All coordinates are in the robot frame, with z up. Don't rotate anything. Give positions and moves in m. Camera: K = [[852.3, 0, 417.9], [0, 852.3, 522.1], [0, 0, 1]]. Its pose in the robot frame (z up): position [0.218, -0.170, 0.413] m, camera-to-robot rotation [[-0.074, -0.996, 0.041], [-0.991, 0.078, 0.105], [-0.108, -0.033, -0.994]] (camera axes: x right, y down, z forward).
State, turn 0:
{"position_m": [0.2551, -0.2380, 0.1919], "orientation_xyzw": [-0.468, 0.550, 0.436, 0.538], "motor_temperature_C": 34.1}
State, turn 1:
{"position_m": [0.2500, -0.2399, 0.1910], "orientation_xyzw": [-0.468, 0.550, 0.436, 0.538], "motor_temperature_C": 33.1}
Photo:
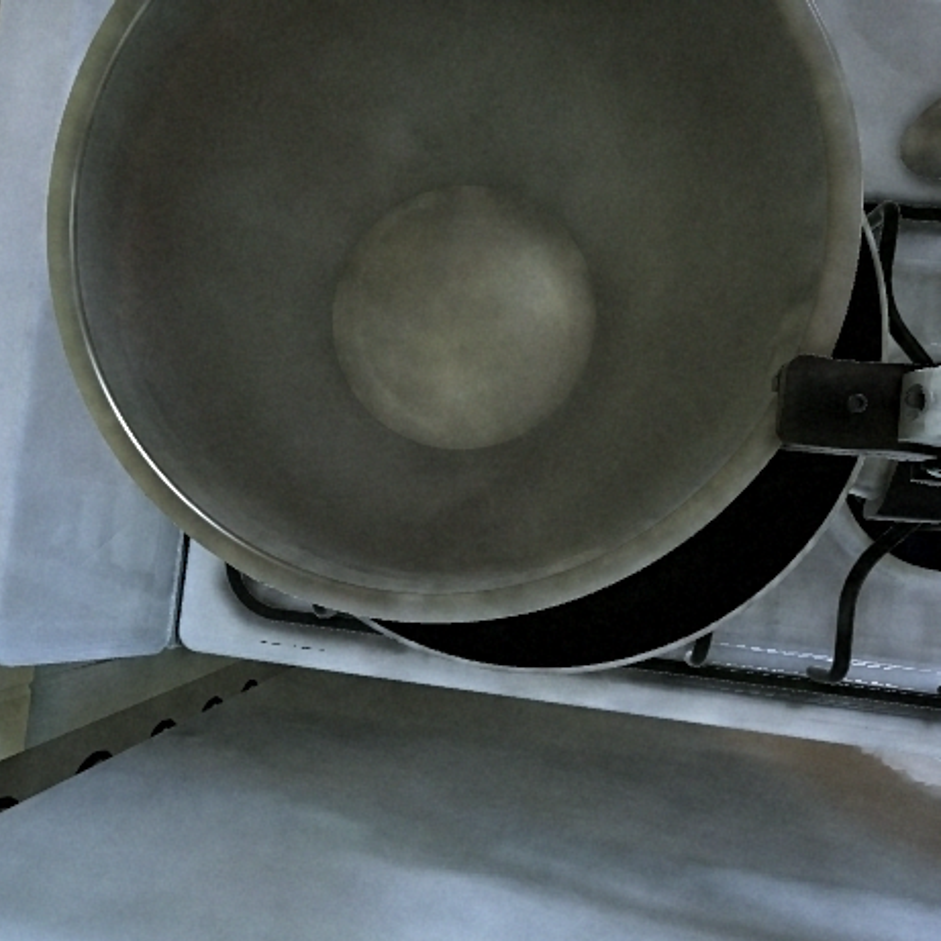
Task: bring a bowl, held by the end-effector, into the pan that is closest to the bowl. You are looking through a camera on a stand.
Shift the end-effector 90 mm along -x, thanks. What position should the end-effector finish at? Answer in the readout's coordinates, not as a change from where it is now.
[0.1600, -0.2399, 0.1910]
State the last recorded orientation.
[-0.468, 0.550, 0.436, 0.538]
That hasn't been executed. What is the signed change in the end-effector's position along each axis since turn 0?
[-0.0051, -0.0019, -0.0009]
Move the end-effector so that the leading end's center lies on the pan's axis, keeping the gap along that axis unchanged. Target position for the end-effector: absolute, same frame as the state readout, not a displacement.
[0.2401, -0.2691, 0.1910]
